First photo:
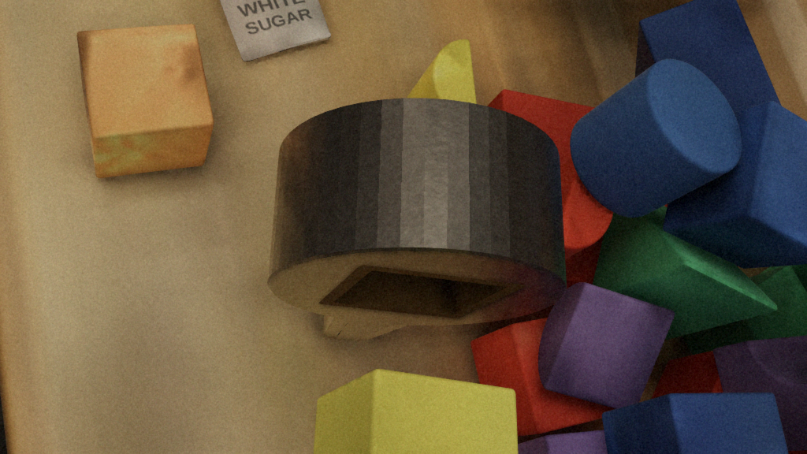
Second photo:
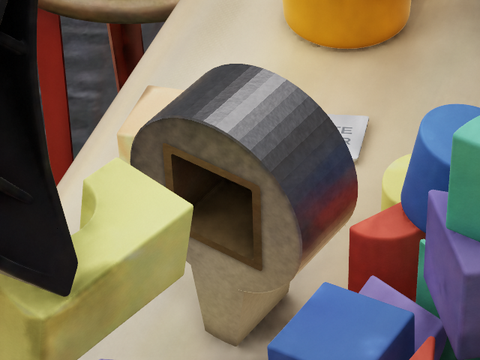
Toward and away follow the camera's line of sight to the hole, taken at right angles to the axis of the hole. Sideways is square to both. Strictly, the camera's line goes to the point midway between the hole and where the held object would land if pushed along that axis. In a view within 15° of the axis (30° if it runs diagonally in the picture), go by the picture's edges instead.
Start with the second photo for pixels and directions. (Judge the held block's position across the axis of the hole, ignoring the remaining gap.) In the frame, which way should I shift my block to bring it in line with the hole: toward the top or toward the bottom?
bottom
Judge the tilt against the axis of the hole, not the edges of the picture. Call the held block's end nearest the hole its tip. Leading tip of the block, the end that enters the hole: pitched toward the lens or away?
Away
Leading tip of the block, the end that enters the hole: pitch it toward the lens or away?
Toward the lens
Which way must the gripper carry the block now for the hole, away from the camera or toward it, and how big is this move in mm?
Away from the camera, 8 mm.
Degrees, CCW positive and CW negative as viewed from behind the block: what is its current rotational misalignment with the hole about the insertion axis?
-7.0°
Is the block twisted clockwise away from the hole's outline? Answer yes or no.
Yes
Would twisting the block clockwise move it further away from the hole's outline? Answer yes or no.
Yes
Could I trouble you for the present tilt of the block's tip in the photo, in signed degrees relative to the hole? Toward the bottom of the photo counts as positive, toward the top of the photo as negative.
+4.8°
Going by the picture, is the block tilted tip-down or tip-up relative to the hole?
tip-down
